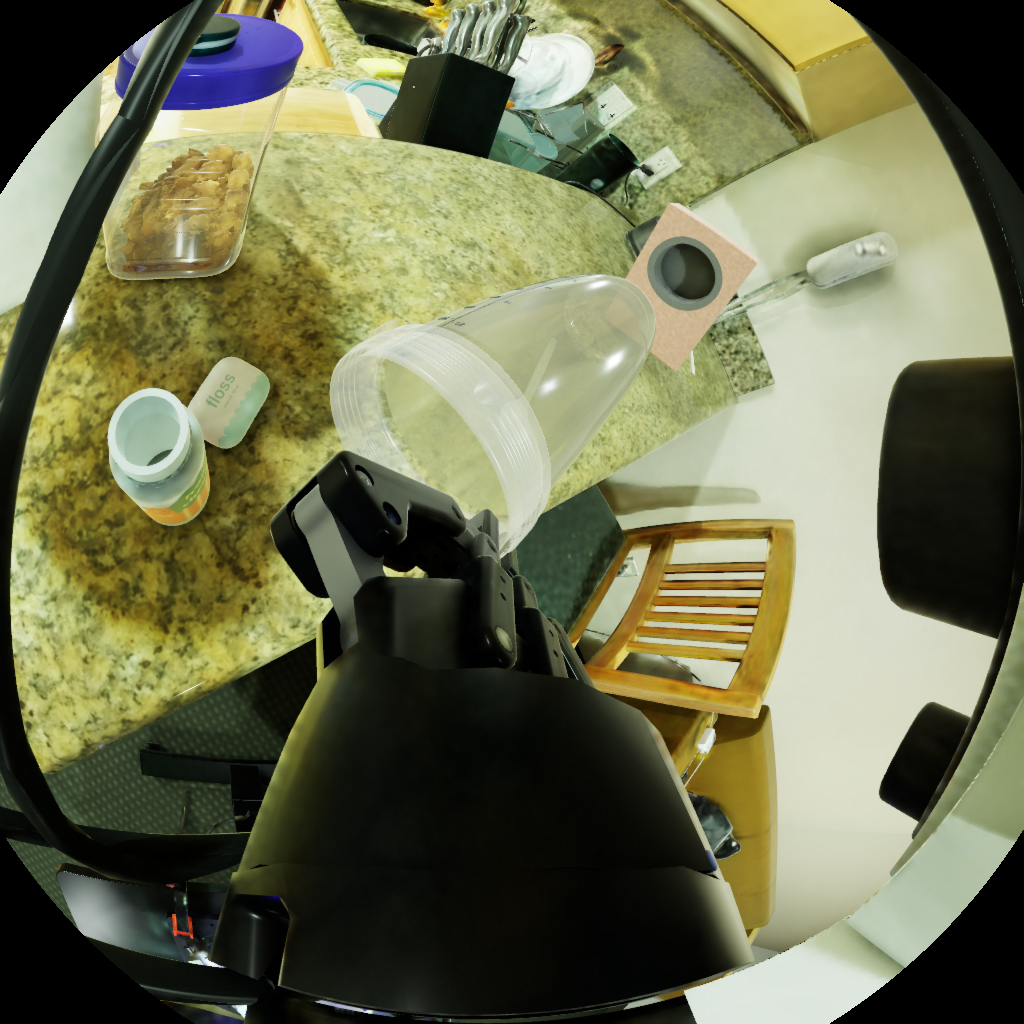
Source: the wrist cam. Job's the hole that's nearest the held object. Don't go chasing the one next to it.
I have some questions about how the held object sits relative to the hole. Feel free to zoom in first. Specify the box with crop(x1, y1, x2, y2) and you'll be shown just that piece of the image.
crop(320, 90, 790, 560)
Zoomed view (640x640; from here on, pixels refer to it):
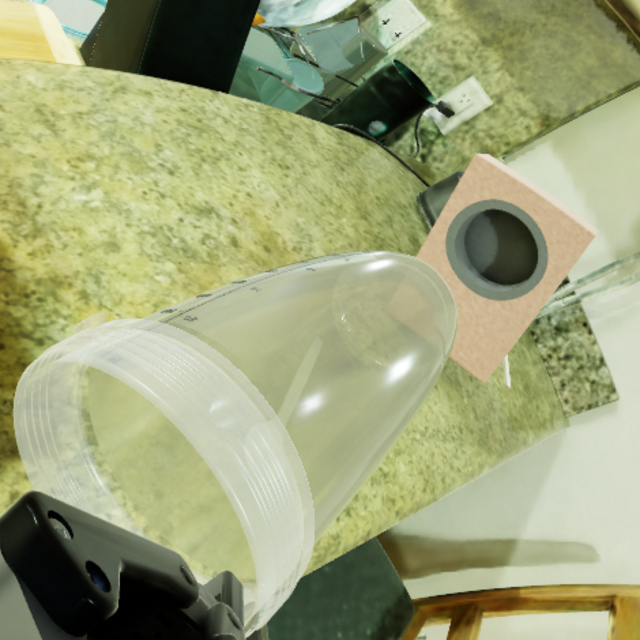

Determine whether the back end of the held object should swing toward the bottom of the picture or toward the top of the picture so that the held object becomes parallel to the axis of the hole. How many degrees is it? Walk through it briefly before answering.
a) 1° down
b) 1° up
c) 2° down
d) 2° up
Leading end at x=398, y=312
50 mm back along its center line: x=353, y=342
If it were straight, that would be at x=356, y=339
The difference has a component of 3.7 px toward the bottom of the picture
At about 2.05 px/mm, that's 3.7 / 2.05 = 1.8 mm
Its back end leans asin(1.8 / 50) = 2° that way, so its leading end points toward the top of the picture
Answer: d

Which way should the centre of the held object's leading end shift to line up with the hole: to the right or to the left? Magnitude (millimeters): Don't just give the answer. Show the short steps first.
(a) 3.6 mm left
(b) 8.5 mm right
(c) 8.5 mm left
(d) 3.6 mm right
Leading end at x=398, y=312, hole at x=495, y=250
Gap along the axis ≈ 267.4 mm
Pushed straight in, it lands at x=505, y=247
Its miss has a component of 9.2 px to the right
Scale that way ≈ 1.08 px/mm
Offset = 9.2 / 1.08 = 8.5 mm
Answer: c

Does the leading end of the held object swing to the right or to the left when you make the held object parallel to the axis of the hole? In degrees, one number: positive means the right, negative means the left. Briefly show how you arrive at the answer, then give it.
Leading end at x=398, y=312
50 mm back along its center line: x=353, y=342
If it were straight, that would be at x=356, y=339
The difference has a component of 2.7 px to the left
At about 2.1 px/mm, that's 2.7 / 2.1 = 1.3 mm
Its back end leans asin(1.3 / 50) = 1° that way, so its leading end points to the right
Answer: -1

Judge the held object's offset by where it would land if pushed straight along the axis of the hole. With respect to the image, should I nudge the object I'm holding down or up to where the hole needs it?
down

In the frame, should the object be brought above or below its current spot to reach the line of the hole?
Below
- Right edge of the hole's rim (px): x=537, y=262
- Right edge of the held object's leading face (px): x=457, y=329
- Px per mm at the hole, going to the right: 1.1
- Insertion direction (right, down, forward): [0.56, -0.60, 0.58]
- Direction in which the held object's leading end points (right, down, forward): [0.58, -0.61, 0.54]
